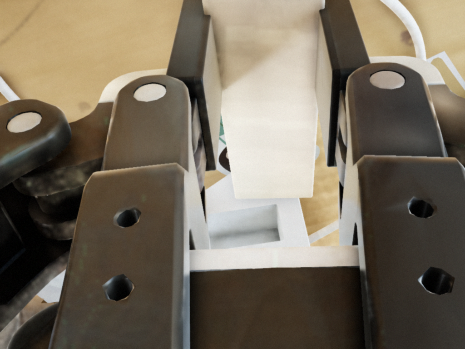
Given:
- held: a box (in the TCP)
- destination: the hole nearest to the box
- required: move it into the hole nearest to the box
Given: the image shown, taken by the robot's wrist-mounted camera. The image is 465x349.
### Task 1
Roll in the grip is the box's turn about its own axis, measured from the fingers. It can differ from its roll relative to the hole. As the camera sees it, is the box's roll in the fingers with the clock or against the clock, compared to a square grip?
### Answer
with the clock
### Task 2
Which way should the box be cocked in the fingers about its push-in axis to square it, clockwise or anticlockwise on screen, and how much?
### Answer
anticlockwise, 2°
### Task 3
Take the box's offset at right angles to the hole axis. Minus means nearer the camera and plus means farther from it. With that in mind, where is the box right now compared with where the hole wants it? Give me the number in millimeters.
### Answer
+7.1 mm
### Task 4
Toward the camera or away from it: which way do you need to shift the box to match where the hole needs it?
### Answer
Toward
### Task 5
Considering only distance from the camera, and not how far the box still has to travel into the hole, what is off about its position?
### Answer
It is too far from the camera
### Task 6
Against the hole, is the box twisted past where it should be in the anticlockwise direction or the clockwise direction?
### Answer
clockwise
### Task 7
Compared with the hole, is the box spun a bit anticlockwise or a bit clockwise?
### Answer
clockwise
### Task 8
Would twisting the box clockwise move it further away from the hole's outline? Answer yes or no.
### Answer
Yes
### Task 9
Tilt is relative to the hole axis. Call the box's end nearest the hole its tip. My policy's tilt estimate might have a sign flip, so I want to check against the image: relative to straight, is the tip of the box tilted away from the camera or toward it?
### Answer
The tip is tilted toward the camera.
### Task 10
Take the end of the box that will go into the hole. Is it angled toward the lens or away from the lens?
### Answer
Toward the lens
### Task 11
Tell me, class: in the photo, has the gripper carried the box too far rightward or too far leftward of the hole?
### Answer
It has carried it too far rightward.
